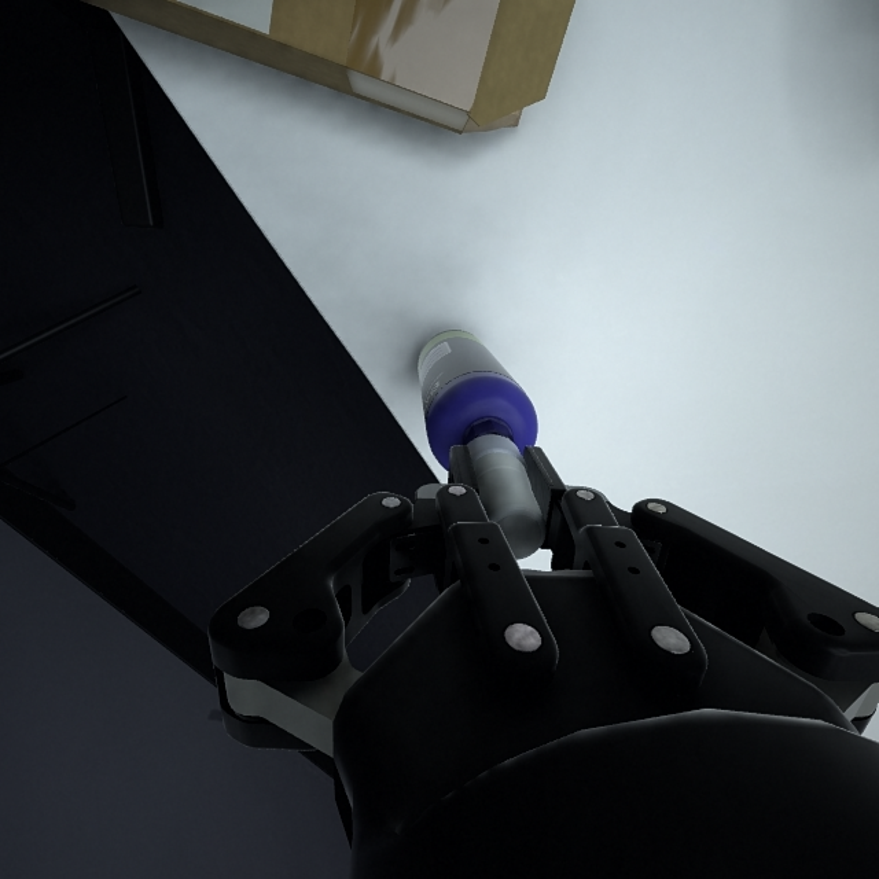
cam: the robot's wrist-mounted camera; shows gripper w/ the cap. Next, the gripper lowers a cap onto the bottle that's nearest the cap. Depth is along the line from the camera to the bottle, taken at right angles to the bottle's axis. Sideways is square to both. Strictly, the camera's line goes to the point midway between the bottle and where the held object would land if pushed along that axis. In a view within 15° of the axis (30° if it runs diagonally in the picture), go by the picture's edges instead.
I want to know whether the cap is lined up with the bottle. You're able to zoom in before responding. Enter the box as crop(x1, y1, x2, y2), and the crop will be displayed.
crop(420, 370, 600, 550)
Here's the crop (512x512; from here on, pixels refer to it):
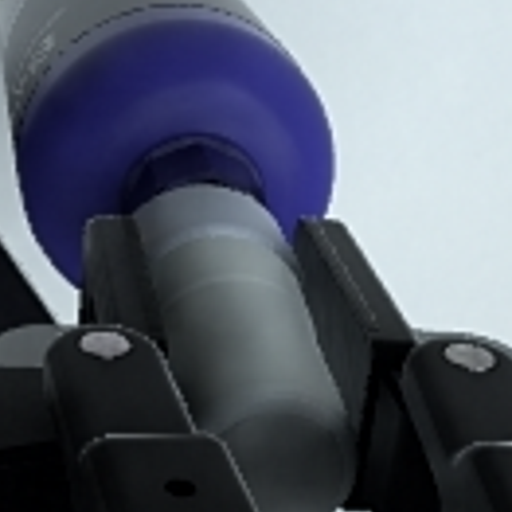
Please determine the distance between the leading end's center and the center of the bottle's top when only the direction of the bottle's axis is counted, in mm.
0.8
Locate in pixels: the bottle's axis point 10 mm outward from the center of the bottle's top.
(219, 265)
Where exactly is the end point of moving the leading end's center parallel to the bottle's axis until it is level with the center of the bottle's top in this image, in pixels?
(196, 264)
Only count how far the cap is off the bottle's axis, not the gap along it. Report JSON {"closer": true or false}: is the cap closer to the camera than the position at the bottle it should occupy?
{"closer": false}
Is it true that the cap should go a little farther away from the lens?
No
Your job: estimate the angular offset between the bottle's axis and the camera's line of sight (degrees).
26
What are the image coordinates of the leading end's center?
(197, 267)
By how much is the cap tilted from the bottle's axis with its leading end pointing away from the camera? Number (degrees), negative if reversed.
1
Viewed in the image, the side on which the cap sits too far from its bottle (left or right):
Left
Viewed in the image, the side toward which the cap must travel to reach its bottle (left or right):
Right
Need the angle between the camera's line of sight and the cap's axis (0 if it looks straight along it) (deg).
26
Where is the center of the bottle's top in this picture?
(205, 235)
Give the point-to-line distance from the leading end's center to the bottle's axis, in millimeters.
4.7
